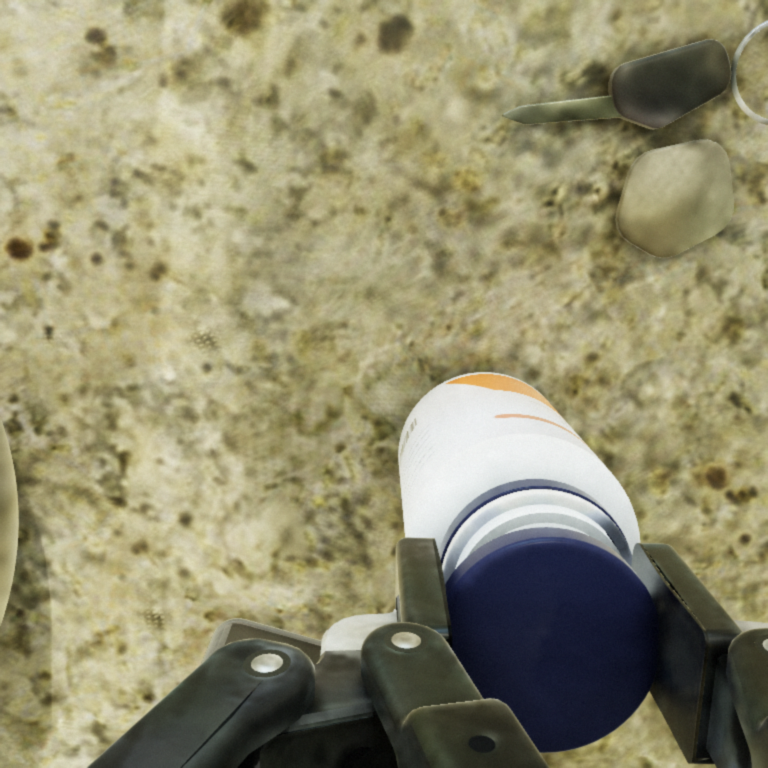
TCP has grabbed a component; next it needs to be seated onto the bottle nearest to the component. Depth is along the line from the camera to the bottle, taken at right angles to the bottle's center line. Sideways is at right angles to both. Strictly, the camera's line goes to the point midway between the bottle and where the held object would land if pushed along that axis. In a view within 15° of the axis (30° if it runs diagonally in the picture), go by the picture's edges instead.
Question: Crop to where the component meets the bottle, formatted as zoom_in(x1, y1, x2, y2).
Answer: zoom_in(360, 400, 710, 750)
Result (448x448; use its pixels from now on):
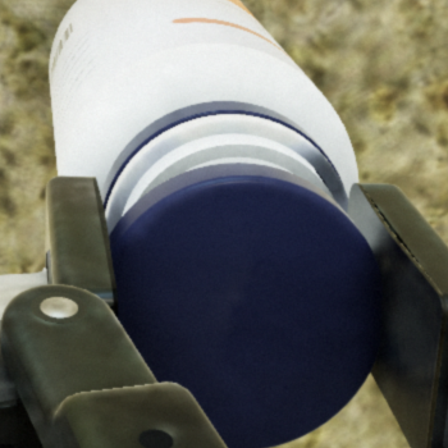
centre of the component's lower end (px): (232, 297)
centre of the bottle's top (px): (234, 250)
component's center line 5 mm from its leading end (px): (239, 314)
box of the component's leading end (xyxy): [92, 162, 372, 428]
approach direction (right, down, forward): [-0.01, -0.19, 0.98]
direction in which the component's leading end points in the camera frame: [-0.01, -0.15, 0.99]
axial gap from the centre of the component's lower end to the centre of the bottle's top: 13.0 mm
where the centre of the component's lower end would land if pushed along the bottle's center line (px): (216, 256)
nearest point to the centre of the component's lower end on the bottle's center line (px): (251, 291)
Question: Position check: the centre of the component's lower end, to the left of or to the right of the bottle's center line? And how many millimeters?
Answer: 2.8 mm left
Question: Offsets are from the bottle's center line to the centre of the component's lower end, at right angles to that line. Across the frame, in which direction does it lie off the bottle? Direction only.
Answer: left
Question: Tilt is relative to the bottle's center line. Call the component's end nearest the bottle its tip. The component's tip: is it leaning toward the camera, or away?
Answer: away
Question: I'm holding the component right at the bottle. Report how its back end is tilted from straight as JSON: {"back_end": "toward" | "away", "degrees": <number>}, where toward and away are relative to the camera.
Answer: {"back_end": "toward", "degrees": 2}
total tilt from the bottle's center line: 2°
